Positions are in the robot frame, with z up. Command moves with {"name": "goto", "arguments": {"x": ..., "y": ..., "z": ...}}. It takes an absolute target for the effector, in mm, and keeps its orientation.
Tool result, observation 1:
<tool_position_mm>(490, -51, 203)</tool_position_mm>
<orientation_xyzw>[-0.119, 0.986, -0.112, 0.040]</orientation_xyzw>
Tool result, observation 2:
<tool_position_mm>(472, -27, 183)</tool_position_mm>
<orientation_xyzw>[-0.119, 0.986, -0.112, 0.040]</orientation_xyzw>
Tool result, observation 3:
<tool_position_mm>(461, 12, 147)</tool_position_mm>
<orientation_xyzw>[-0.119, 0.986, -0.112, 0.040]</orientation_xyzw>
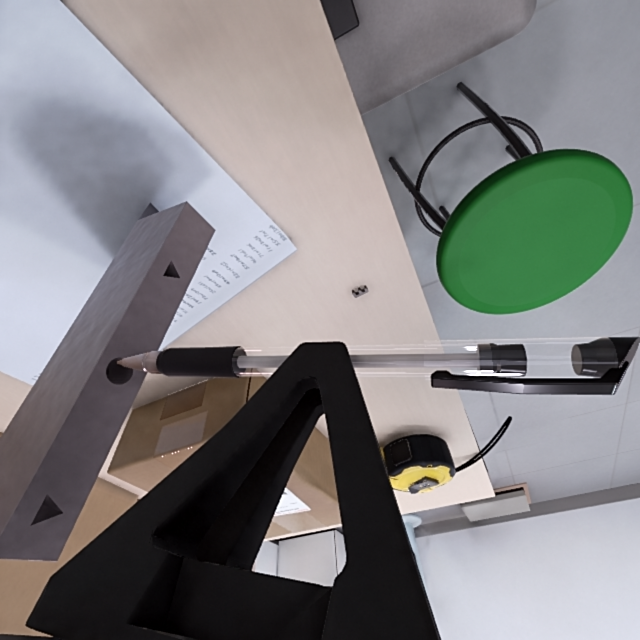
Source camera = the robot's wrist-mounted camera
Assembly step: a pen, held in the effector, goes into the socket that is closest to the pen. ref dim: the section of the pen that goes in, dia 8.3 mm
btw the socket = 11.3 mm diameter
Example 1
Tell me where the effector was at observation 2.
(472, -27, 183)
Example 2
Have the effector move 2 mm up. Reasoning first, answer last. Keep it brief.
Now at (461, 12, 147)
Move by (0, 0, 2)
x: 461 + 0 = 461
y: 12 + 0 = 12
z: 147 + 2 = 149
Answer: {"name": "goto", "arguments": {"x": 461, "y": 12, "z": 149}}
